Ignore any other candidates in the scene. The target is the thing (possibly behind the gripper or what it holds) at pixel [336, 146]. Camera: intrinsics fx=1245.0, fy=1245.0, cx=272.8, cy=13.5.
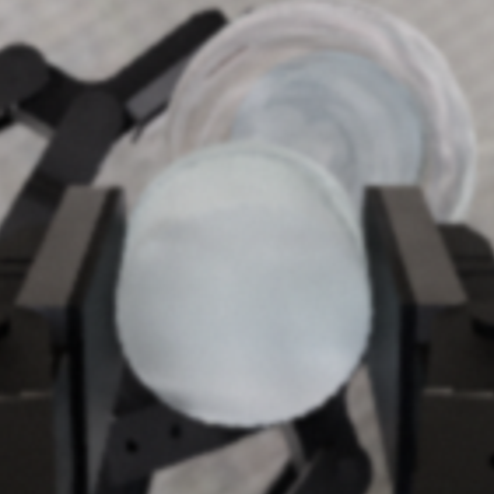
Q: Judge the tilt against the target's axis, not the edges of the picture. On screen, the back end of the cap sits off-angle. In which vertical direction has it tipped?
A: Down
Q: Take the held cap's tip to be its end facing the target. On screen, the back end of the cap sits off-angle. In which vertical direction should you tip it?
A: Up
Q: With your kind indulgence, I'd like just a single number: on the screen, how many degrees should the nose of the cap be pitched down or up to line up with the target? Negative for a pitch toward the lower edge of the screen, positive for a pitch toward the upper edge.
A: -25°
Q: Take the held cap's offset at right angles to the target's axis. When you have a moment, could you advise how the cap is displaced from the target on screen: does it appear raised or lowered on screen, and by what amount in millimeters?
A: Lowered, 14.0 mm
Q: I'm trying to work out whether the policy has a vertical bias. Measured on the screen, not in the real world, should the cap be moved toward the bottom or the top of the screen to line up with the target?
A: Top
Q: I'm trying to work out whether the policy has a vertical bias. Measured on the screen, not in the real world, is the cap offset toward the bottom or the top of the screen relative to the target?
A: Bottom
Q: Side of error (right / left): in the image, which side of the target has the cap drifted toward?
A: Left
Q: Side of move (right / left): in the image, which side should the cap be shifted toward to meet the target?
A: Right
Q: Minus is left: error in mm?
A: -13.4 mm
